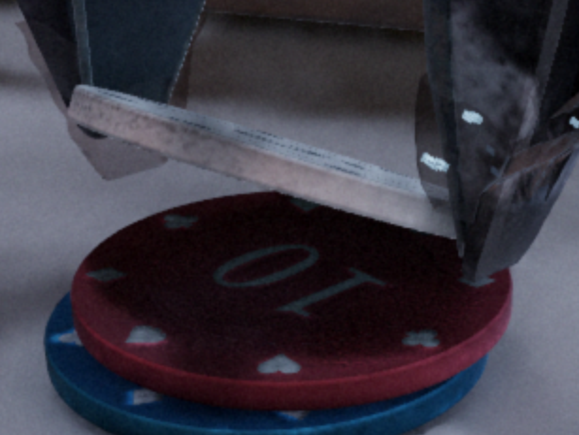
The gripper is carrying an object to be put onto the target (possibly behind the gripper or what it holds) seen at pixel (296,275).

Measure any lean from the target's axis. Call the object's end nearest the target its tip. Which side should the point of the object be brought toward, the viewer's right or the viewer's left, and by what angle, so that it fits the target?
The viewer's right, 18°
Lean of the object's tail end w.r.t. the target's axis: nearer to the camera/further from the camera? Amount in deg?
20° further
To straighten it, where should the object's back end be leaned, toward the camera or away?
It should be leaned toward the camera.
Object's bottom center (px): [293, 183]
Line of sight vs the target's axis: 64°
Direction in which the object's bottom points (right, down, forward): [-0.29, 0.95, 0.11]
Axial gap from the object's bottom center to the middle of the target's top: 8.9 mm
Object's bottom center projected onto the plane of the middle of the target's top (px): [297, 273]
